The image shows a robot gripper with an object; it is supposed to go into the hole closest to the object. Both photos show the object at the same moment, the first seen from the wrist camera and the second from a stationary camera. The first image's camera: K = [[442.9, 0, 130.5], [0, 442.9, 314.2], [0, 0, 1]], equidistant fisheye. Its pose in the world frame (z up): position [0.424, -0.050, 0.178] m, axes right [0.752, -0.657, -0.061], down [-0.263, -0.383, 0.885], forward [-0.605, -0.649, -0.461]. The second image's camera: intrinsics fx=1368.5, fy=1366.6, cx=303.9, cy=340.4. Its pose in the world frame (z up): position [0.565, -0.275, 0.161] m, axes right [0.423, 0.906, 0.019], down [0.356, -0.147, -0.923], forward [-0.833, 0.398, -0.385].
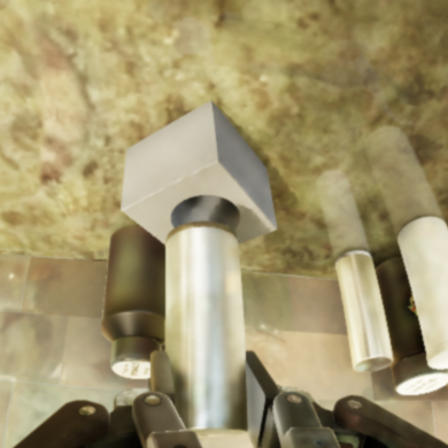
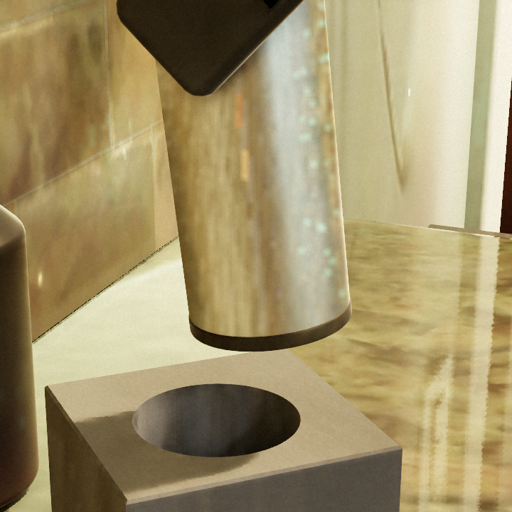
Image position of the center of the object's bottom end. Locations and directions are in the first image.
x=201, y=240

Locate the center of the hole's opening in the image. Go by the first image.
x=205, y=218

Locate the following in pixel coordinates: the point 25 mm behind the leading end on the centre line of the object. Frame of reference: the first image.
x=203, y=294

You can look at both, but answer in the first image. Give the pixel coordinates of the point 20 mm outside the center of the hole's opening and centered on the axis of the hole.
x=207, y=253

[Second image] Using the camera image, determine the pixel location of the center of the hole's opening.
x=216, y=418

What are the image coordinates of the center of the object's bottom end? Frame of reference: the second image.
x=271, y=320

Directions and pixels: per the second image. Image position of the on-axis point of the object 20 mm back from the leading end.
x=259, y=220

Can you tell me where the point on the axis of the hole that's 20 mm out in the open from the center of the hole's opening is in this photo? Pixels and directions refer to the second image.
x=216, y=323

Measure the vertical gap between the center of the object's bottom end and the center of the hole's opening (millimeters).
20.5

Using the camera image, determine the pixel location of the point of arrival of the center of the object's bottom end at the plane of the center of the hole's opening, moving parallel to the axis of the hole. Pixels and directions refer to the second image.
x=270, y=417

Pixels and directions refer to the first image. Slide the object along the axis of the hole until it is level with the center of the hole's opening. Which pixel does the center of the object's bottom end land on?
x=200, y=204

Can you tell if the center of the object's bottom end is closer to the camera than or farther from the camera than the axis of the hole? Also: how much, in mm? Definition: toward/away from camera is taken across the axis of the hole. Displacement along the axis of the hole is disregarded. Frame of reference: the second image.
0.5 mm farther

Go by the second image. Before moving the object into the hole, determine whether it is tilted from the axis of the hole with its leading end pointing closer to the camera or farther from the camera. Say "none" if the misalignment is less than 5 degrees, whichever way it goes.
none

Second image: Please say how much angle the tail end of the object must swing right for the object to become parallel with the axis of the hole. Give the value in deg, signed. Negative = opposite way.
+7

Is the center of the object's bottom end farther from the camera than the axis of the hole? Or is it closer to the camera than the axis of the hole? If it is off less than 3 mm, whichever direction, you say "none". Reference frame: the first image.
closer

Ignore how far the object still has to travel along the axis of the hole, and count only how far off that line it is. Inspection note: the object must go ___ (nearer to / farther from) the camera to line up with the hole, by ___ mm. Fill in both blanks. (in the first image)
Farther from, 10.2 mm
